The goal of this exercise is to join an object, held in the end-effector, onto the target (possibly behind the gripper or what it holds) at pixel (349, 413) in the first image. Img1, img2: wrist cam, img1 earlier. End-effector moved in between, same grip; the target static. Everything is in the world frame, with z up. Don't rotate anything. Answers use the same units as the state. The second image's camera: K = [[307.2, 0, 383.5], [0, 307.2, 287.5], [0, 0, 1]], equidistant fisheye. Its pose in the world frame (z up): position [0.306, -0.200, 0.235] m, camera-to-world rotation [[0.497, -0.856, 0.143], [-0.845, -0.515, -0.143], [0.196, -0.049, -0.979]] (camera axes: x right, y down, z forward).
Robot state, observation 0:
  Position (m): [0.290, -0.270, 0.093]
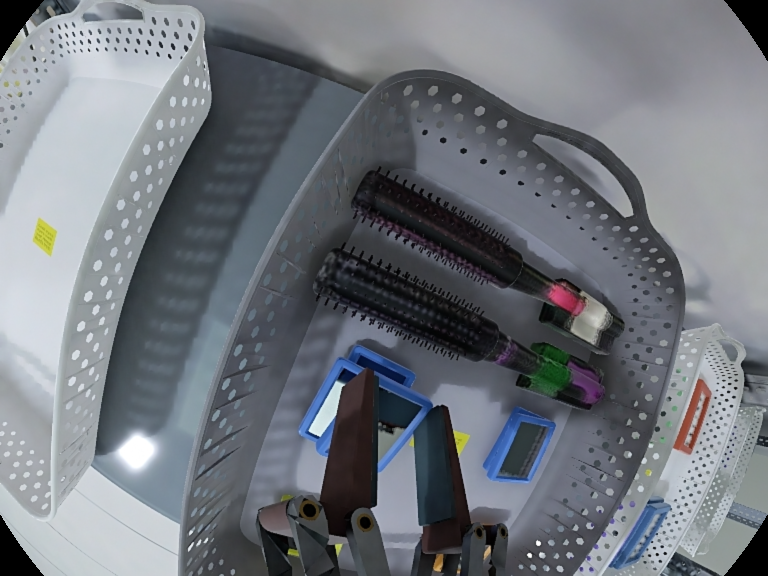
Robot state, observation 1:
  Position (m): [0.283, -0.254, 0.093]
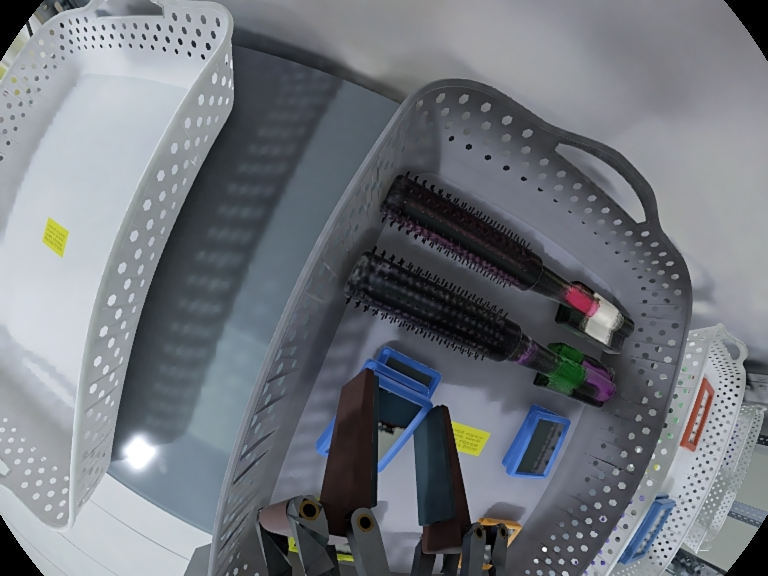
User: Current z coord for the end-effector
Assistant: 0.093 m
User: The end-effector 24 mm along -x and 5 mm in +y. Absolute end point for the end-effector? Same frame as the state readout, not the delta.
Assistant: [0.259, -0.249, 0.093]
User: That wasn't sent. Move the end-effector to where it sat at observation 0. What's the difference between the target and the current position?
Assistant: [0.007, -0.016, 0.000]
